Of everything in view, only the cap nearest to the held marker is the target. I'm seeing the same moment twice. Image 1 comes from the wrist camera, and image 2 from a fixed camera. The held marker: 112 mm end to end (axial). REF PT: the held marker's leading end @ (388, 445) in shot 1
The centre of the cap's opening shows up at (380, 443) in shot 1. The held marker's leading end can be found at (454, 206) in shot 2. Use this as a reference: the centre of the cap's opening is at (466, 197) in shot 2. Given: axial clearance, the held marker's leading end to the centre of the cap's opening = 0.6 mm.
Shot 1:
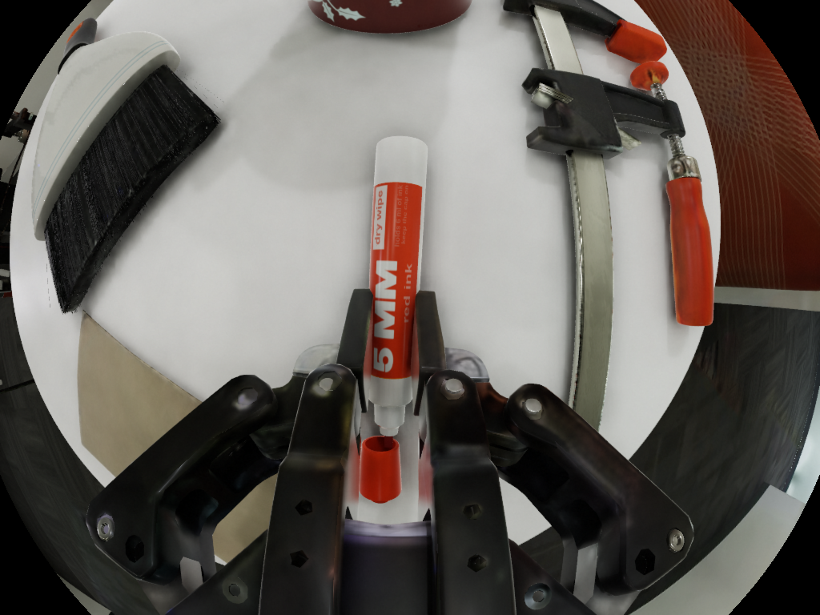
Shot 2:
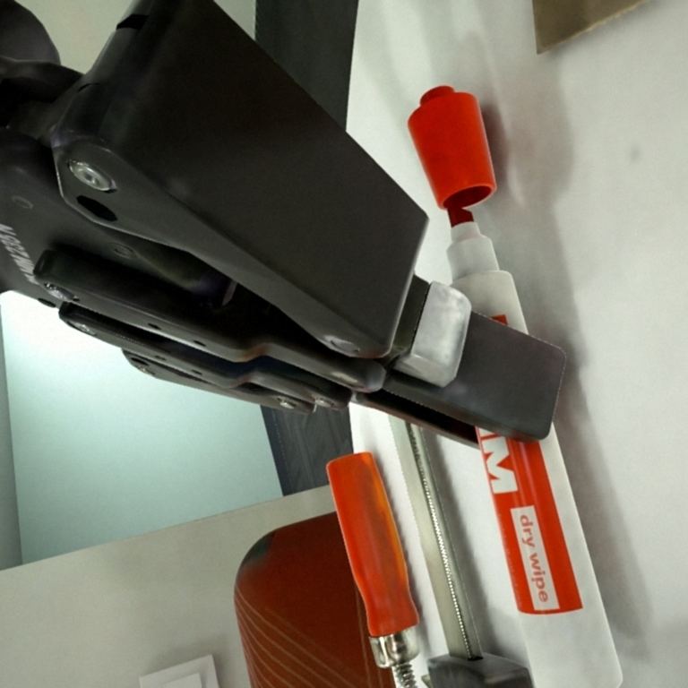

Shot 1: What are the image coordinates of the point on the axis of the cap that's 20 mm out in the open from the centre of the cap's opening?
(381, 398)

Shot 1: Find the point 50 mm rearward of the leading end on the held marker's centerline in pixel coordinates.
(392, 318)

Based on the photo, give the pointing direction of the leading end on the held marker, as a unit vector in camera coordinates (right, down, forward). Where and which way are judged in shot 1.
[-0.05, 0.99, 0.11]

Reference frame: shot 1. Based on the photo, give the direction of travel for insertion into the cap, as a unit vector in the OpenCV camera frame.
[-0.04, 1.00, 0.08]

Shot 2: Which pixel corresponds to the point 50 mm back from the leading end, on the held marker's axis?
(504, 403)

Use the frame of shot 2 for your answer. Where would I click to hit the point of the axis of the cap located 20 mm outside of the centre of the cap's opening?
(489, 273)

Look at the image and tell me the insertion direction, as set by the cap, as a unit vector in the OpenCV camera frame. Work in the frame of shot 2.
[-0.23, -0.95, 0.19]

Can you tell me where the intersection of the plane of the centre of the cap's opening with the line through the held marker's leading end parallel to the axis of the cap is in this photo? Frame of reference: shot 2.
(454, 204)

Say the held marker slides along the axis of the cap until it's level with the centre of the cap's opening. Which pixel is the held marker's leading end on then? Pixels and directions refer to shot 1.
(388, 446)

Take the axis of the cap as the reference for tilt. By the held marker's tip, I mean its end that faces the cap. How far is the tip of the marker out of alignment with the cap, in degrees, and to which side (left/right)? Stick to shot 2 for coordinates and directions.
2 degrees, right

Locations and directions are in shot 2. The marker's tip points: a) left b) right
b

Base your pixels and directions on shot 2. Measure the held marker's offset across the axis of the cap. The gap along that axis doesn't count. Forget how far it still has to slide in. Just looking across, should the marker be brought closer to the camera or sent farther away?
closer

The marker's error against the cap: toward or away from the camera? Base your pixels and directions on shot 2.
Away

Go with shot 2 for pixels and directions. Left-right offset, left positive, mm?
3.4 mm

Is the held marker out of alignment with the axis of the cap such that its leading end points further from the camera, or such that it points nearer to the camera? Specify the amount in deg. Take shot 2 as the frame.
Further, 1°

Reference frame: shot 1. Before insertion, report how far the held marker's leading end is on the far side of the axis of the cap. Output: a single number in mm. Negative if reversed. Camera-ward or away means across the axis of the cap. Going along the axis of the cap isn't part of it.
-2.1

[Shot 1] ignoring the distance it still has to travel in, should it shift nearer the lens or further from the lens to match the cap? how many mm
further from the lens, 2.1 mm

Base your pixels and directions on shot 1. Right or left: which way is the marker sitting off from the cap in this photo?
right

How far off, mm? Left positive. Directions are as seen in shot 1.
-3.2 mm
